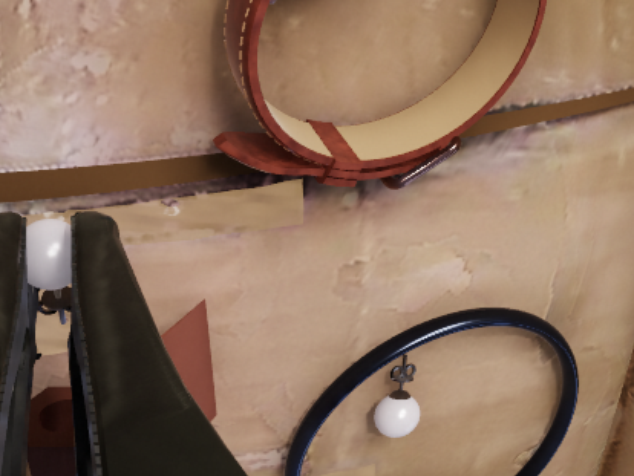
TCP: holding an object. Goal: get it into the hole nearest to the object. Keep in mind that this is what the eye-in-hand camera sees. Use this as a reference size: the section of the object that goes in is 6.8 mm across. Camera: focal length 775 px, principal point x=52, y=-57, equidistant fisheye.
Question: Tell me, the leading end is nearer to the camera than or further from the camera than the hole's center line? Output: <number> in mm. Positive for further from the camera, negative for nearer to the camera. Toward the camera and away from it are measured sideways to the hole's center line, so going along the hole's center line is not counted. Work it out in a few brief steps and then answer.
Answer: Leading end at x=63, y=323, hole at x=65, y=415
Gap along the axis ≈ 17.9 mm
Pushed straight in, it lands at x=82, y=418
Its miss has a component of 6.2 px nearer to the camera
Scale that way ≈ 3.91 px/mm
Offset = 6.2 / 3.91 = 1.6 mm
Answer: -1.6
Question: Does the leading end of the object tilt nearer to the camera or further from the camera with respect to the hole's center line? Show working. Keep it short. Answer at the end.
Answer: If it were straight, the object would be seen about 59° from end-on
It's seen about 44° from end-on
Its rear end leans 59 - 44 = 15° nearer to the camera, so its leading end points further from the camera
Answer: Further
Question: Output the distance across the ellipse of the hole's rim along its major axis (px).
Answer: 54 px
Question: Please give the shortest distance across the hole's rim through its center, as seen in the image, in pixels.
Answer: 32 px
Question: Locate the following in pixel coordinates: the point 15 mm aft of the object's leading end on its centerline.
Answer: x=48, y=246
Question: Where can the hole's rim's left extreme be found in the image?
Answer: x=37, y=420
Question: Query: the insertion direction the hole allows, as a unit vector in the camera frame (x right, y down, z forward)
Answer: [0.16, 0.99, 0.06]
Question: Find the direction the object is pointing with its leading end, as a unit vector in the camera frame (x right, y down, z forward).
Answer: [0.14, 0.94, 0.32]
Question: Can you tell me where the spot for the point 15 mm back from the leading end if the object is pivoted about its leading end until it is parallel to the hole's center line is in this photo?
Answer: x=46, y=230
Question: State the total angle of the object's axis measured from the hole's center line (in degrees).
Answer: 15°
